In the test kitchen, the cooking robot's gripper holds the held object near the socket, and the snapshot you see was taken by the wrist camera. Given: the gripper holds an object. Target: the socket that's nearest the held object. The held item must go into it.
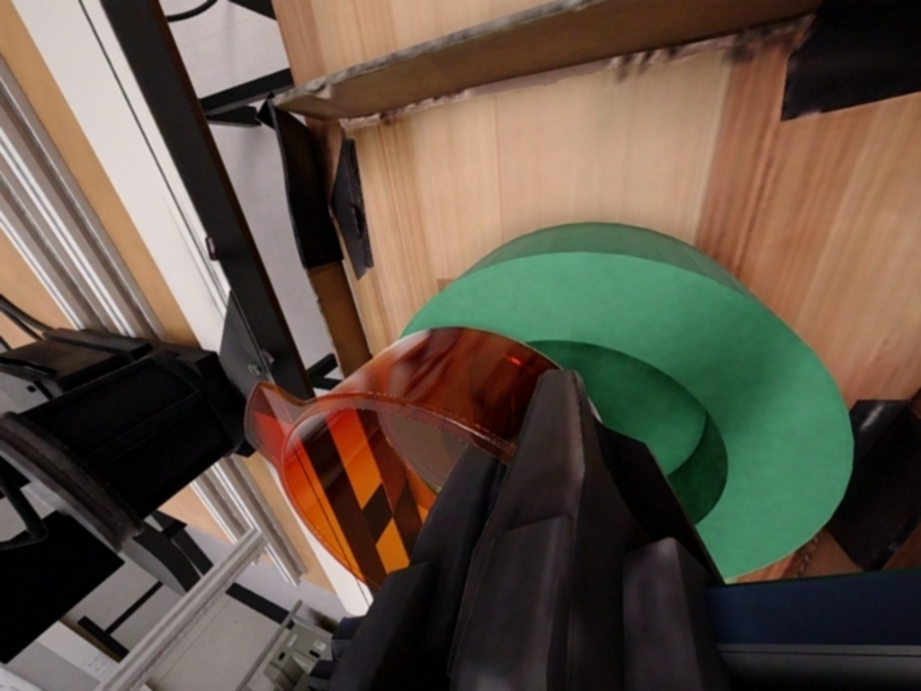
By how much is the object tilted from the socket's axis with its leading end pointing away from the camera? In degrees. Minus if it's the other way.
+0.1

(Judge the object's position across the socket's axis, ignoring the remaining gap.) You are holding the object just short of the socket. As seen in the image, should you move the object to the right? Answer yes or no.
Yes

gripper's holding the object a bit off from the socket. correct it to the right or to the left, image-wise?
to the right

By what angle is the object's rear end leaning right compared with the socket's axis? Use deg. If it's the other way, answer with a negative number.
+0.3
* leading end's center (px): [476, 432]
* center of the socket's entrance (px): [560, 458]
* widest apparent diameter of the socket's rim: 294 px
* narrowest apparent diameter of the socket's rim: 196 px
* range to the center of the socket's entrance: 11.0 cm
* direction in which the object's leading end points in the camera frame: [0.36, -0.47, 0.81]
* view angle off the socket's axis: 46.8 degrees
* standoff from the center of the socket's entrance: 2 mm
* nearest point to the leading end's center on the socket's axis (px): [559, 463]
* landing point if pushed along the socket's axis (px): [478, 427]
